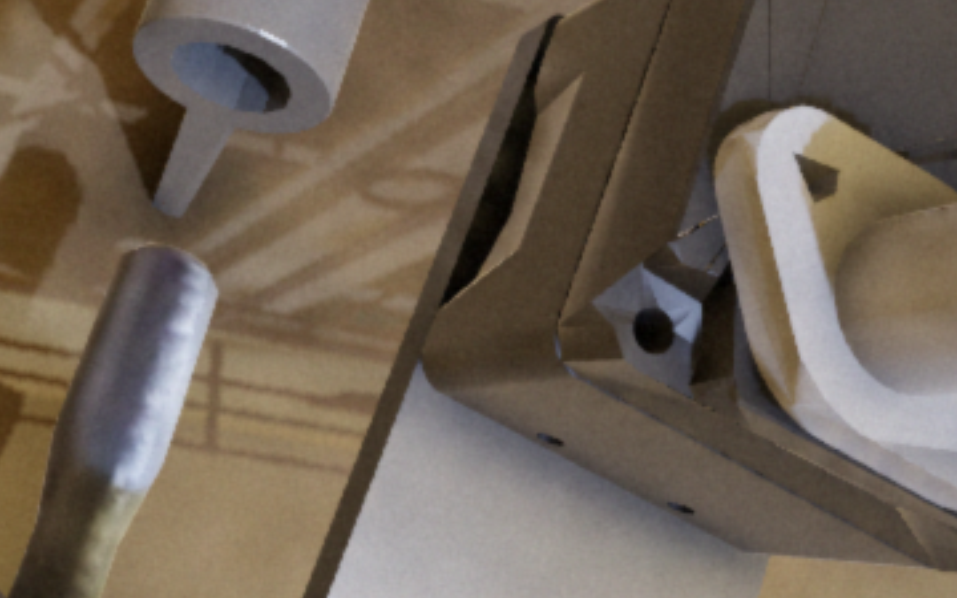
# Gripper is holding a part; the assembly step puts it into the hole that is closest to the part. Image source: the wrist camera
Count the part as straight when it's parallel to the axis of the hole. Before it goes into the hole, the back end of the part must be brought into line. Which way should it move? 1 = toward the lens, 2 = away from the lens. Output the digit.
2
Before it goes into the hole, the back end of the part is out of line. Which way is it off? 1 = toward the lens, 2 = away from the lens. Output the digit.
1
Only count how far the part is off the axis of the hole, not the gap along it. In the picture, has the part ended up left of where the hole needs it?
No
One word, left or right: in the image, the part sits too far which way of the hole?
right
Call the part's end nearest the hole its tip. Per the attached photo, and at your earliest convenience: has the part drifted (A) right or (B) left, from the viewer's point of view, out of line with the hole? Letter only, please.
A
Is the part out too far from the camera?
Yes
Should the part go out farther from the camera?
No
